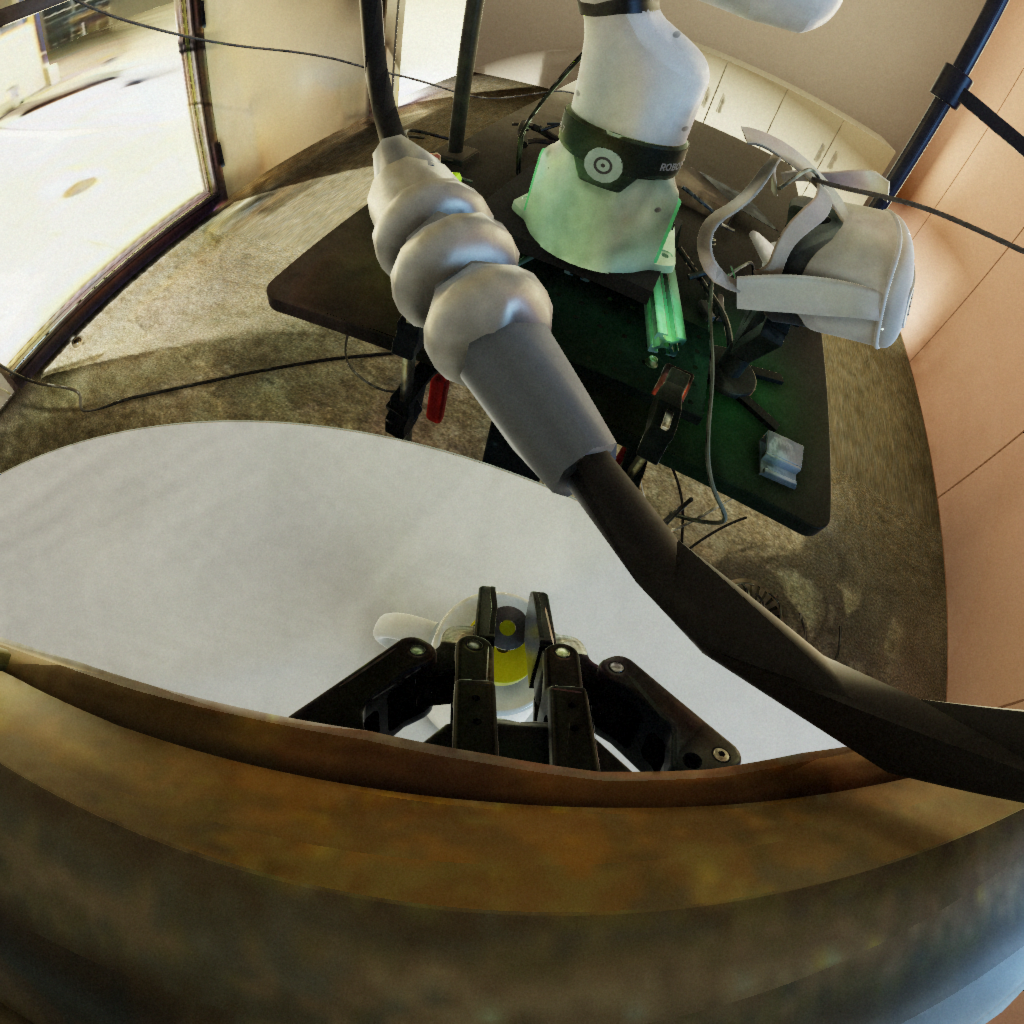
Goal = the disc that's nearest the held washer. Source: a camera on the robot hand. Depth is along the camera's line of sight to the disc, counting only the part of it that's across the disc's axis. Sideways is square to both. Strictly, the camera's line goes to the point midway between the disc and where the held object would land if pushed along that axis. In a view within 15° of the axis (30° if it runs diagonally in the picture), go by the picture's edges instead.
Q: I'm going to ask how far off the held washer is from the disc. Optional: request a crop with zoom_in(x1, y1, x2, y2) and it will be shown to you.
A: zoom_in(410, 520, 580, 690)
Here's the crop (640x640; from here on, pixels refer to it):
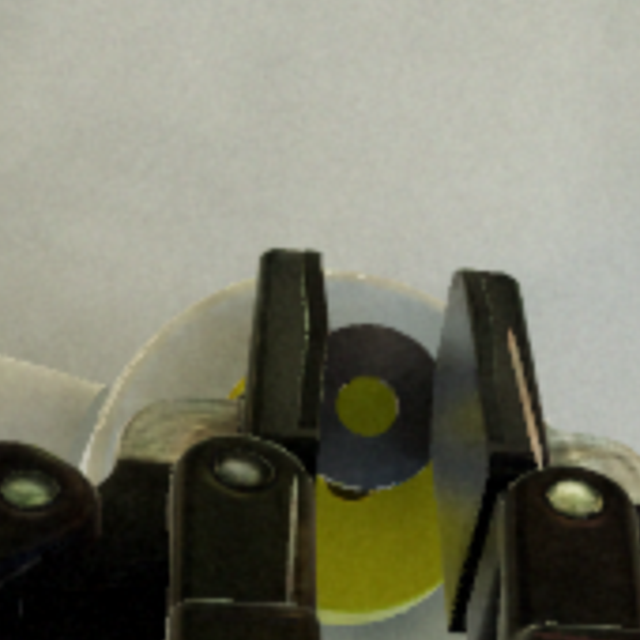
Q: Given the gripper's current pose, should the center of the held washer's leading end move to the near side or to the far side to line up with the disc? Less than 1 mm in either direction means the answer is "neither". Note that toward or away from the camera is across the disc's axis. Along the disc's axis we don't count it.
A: neither
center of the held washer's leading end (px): (365, 408)
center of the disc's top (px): (351, 470)
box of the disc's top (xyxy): [207, 332, 493, 612]
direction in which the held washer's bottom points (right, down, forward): [-0.12, 0.40, 0.91]
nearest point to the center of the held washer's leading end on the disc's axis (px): (382, 423)
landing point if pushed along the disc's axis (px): (336, 456)
